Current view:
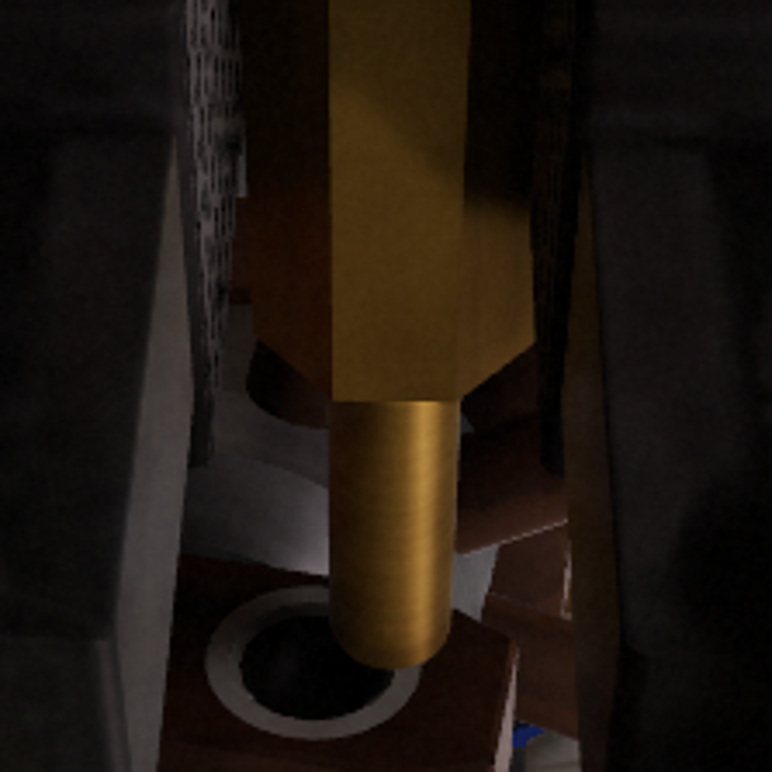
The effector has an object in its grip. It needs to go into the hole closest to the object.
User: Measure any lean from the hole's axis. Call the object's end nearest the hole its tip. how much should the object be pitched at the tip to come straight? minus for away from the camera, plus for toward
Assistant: +13°
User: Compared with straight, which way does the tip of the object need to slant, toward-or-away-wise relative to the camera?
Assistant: Toward the camera
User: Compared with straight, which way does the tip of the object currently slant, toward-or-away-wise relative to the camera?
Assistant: Away from the camera
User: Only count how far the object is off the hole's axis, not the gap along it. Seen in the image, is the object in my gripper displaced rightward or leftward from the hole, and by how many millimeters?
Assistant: Rightward, 3.2 mm
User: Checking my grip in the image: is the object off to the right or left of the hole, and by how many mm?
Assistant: Right, 3.2 mm
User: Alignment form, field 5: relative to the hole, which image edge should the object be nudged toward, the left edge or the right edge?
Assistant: Left edge
